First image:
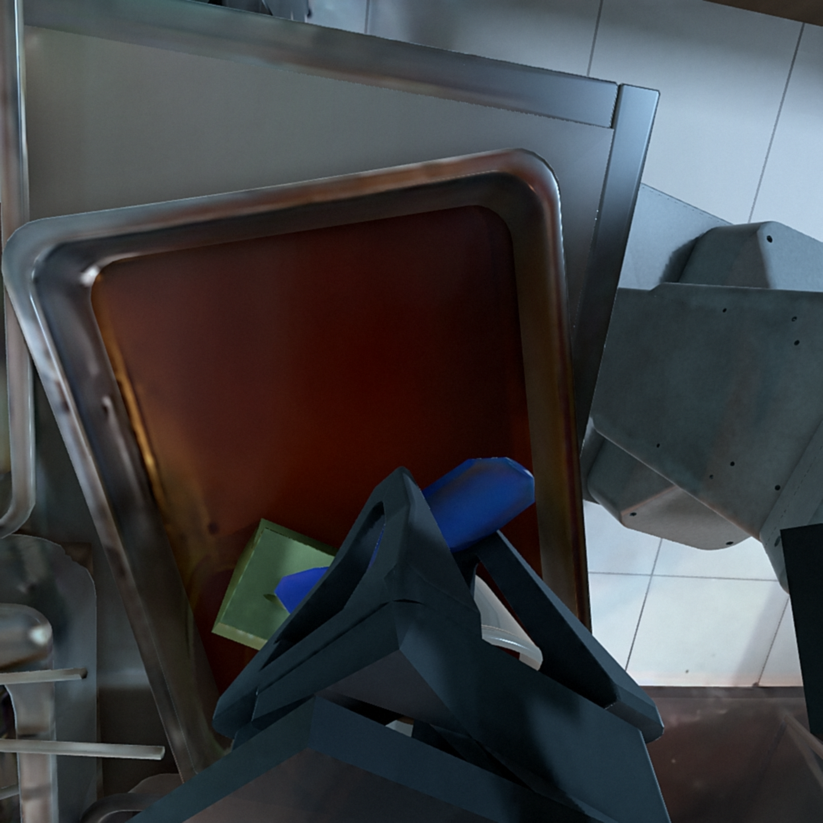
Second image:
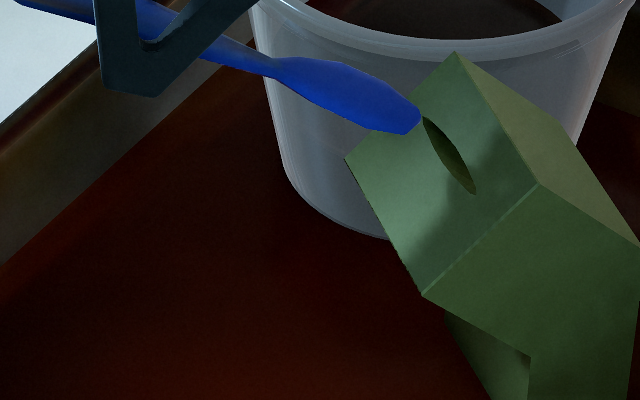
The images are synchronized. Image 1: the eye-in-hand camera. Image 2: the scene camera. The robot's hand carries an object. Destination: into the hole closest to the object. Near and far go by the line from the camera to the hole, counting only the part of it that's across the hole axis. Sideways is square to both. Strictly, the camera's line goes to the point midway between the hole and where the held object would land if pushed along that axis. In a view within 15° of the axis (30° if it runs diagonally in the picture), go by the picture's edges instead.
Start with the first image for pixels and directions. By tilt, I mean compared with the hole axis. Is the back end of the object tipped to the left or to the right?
right
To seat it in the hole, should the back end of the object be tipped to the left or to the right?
left
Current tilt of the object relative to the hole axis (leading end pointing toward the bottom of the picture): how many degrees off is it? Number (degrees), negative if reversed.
12
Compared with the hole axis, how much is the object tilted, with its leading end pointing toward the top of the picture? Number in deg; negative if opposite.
-12
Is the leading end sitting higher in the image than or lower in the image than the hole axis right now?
Lower
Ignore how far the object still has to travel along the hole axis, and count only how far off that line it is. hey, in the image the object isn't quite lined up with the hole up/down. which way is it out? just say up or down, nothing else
down
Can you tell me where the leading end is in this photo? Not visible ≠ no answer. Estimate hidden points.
(294, 611)
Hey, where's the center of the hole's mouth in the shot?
(299, 608)
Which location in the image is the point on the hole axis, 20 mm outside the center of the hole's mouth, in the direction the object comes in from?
(309, 602)
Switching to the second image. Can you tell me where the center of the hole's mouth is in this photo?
(449, 155)
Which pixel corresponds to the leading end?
(416, 115)
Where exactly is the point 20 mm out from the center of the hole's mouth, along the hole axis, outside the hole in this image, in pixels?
(404, 127)
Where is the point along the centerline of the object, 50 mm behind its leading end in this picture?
(249, 56)
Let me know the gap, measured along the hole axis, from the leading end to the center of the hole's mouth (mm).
25 mm
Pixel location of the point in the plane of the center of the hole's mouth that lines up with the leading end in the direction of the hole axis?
(472, 150)
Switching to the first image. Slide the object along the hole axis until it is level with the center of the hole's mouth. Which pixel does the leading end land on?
(283, 618)
